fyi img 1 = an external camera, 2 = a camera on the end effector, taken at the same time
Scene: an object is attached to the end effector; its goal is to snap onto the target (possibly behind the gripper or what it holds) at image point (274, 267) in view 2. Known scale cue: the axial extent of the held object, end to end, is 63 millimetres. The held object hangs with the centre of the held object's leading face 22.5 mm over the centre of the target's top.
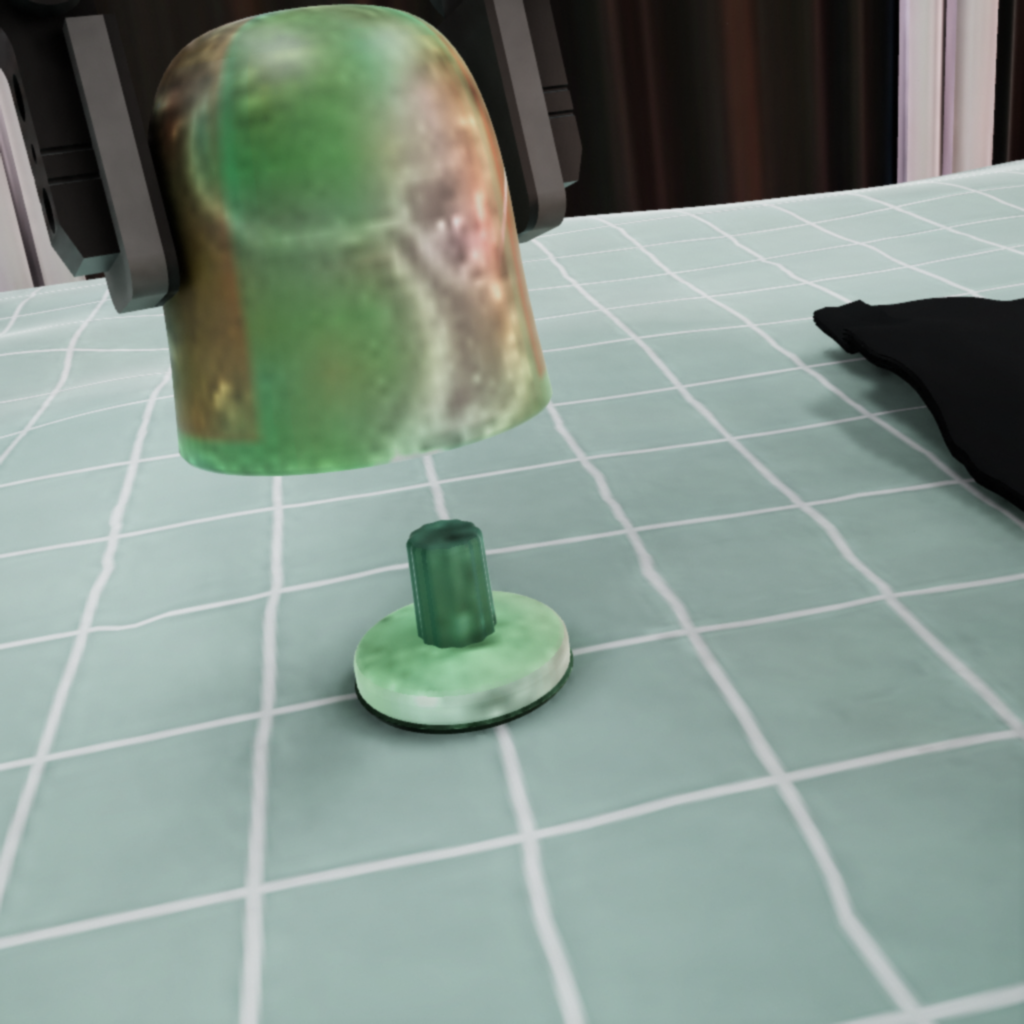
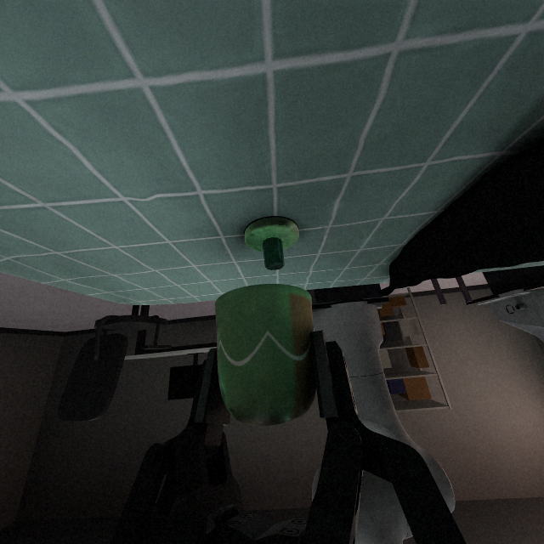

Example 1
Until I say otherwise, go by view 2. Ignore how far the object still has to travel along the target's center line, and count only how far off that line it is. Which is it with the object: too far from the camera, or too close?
Too far from the camera, 2.6 mm.
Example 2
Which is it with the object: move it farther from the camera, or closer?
Move it closer to the camera, 2.6 mm.
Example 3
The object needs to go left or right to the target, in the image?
Right
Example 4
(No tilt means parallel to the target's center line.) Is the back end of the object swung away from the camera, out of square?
No
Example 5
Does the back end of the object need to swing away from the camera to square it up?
Yes
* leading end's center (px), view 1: [368, 422]
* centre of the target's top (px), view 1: [442, 532]
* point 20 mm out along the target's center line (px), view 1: [426, 423]
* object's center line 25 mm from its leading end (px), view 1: [343, 268]
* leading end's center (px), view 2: [263, 302]
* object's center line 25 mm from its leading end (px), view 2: [266, 343]
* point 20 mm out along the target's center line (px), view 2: [277, 296]
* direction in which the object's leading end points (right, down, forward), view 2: [-0.09, -0.89, 0.45]
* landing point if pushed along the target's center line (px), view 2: [261, 270]
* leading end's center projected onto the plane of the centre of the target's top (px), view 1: [389, 547]
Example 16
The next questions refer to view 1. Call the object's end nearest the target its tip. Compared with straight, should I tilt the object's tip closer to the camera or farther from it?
Farther from the camera.
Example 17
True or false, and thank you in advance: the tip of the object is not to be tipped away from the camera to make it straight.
False
